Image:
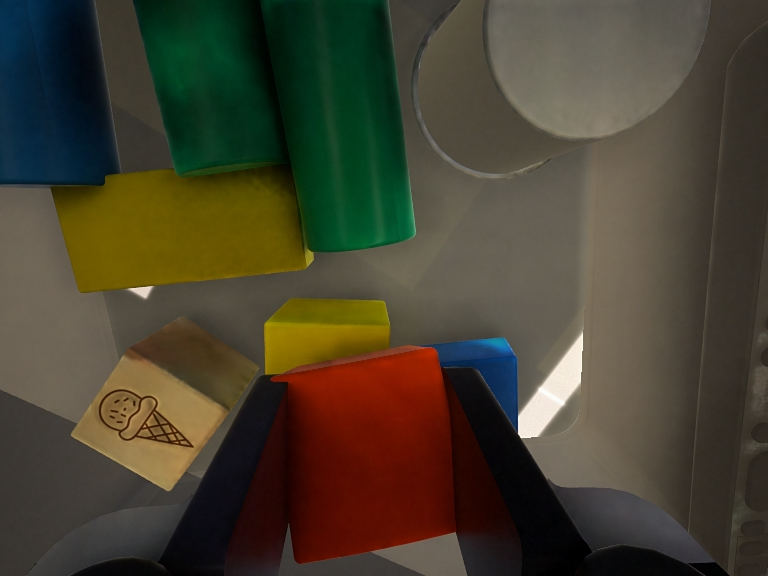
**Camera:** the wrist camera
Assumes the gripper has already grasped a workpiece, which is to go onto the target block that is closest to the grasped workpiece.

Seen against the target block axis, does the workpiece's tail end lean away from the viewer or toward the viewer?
toward
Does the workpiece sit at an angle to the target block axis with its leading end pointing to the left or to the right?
right
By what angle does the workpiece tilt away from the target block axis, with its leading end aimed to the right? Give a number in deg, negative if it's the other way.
+2.8
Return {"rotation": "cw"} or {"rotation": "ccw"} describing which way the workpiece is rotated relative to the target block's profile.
{"rotation": "ccw"}
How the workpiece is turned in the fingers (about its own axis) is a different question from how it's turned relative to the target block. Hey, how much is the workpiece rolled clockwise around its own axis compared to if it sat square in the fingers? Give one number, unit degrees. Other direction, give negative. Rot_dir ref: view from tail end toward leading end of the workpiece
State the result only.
-9.7
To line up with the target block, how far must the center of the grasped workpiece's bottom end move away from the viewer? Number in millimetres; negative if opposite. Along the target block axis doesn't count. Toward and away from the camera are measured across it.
-4.8
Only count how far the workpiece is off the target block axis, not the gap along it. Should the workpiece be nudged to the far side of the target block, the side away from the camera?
No
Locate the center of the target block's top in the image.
(326, 381)
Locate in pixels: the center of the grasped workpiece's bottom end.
(364, 419)
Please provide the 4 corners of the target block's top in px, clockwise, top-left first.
(262, 322), (390, 326), (385, 436), (265, 434)
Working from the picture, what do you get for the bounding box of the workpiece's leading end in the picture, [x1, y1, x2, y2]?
[294, 344, 437, 500]
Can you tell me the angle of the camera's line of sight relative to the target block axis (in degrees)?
26.7°
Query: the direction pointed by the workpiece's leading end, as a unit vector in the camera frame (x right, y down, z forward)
[-0.03, 0.15, 0.99]
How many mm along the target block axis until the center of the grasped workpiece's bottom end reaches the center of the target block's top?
7.3 mm
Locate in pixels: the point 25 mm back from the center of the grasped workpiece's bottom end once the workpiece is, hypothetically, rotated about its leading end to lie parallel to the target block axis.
(363, 499)
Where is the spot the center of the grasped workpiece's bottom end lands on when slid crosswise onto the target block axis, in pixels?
(323, 396)
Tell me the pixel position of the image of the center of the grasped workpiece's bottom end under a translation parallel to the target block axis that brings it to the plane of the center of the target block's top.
(365, 403)
